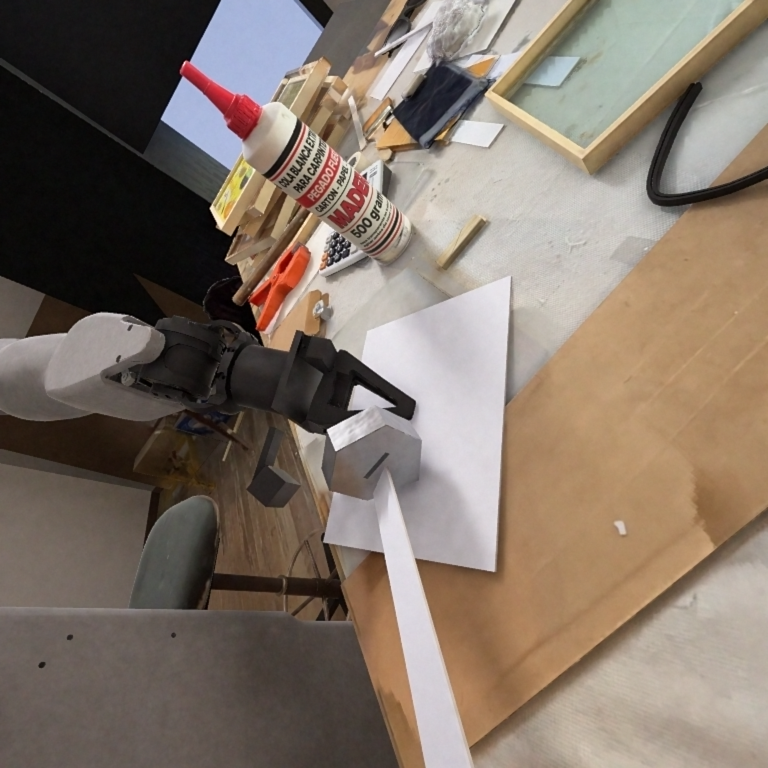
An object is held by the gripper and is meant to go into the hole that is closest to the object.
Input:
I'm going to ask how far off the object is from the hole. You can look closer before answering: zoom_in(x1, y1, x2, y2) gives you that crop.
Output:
zoom_in(290, 430, 470, 610)
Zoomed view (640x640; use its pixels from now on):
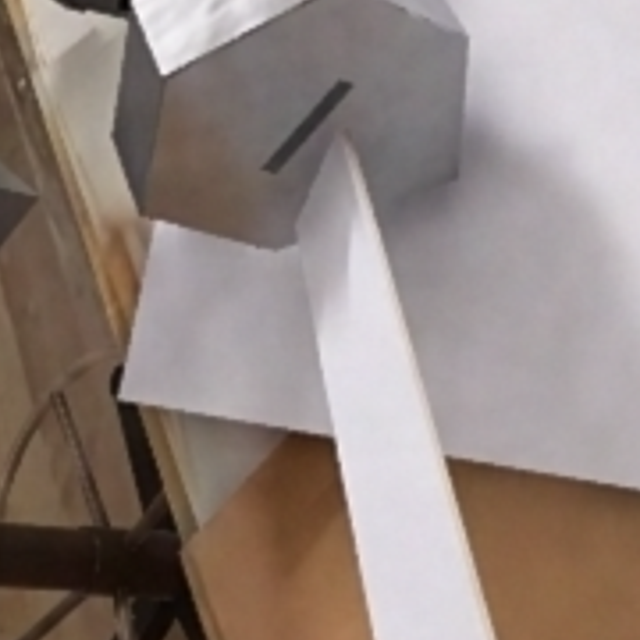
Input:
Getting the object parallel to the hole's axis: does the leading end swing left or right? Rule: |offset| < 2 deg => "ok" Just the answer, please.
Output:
left
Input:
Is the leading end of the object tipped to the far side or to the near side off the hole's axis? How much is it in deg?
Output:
21 deg to the far side
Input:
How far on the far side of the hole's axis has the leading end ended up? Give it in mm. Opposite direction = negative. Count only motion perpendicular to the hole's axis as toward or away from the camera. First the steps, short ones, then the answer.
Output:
Leading end at (322, 178), hole at (307, 127)
Gap along the axis ≈ 6.1 mm
Pushed straight in, it lands at (311, 156)
Its miss has a component of 27.4 px to the far side
Scale that way ≈ 3.15 px/mm
Offset = 27.4 / 3.15 = 8.7 mm
Answer: 8.7
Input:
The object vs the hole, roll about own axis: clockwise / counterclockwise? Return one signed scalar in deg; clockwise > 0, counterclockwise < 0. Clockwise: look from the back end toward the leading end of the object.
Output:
-15
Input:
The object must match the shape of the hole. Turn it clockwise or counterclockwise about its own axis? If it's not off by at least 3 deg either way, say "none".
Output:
clockwise
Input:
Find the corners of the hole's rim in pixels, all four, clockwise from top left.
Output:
(339, 78), (355, 84), (275, 174), (260, 169)
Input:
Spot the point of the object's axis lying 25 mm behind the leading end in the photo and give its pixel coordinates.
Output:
(339, 252)
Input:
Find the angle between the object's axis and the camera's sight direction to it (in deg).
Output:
33
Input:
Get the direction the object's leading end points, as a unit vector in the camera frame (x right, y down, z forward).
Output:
[-0.14, -0.32, 0.94]
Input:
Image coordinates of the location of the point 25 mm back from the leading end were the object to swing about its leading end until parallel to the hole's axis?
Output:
(370, 277)
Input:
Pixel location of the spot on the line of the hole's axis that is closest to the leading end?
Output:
(318, 149)
